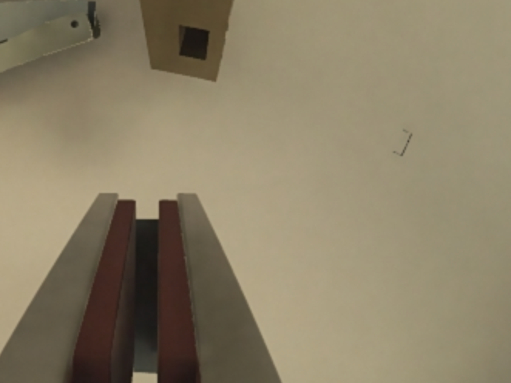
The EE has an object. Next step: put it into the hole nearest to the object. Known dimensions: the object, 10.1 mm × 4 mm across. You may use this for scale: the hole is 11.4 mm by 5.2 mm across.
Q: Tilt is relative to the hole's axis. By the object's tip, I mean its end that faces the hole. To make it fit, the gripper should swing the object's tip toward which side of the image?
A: Right
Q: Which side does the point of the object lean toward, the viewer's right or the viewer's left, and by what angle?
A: The viewer's left, 13°
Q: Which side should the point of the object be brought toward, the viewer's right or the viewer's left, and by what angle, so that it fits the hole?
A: The viewer's right, 13°
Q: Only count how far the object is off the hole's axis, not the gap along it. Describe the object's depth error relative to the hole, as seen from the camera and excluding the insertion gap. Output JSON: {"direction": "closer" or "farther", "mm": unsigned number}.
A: {"direction": "farther", "mm": 4.7}
